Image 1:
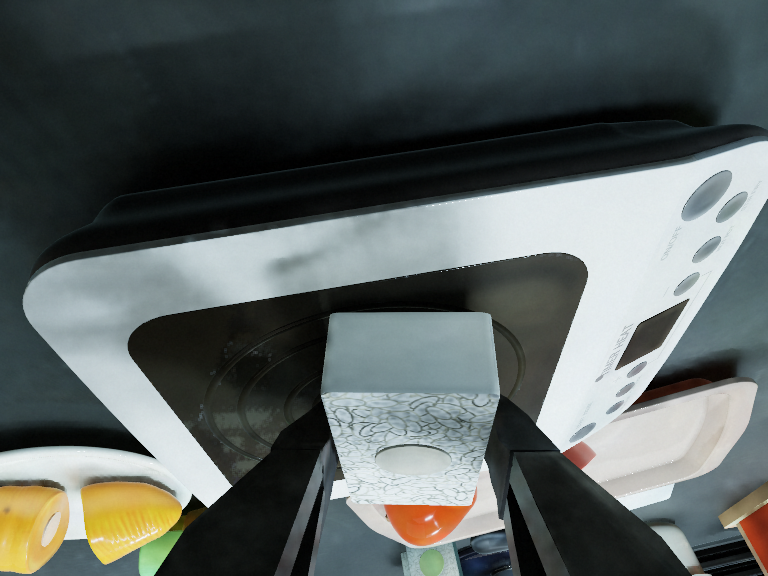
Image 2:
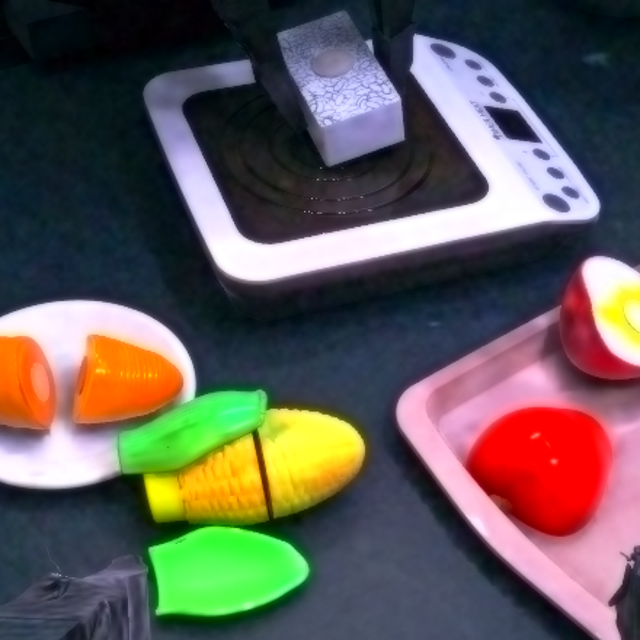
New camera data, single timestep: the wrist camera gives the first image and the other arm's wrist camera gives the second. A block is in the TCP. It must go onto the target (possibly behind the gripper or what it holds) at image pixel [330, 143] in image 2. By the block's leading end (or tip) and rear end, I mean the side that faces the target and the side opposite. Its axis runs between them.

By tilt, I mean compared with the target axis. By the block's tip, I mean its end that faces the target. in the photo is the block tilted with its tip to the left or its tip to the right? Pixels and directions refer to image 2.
right
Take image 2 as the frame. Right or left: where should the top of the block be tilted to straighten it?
right
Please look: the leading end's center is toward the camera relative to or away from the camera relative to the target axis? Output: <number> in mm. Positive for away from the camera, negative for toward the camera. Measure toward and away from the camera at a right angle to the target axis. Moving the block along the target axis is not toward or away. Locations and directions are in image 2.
19.0
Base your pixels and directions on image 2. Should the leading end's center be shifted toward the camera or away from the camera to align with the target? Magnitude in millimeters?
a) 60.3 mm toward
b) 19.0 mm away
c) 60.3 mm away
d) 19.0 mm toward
d
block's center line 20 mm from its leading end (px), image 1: [410, 458]
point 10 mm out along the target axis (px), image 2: [331, 123]
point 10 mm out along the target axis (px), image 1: [381, 433]
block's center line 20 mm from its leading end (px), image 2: [333, 67]
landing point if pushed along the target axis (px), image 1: [406, 370]
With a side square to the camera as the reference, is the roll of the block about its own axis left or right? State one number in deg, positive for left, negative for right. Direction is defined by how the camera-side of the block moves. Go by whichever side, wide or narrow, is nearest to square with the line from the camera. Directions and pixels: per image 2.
-14
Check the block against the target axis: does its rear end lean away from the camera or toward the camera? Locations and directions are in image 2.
toward
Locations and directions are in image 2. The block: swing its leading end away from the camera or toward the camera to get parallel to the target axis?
toward
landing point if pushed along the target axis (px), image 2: [339, 119]
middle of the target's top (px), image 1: [376, 403]
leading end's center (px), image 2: [339, 107]
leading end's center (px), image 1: [410, 388]
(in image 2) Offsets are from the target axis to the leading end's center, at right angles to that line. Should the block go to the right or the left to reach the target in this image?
The left
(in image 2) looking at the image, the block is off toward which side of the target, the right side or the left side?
the right side
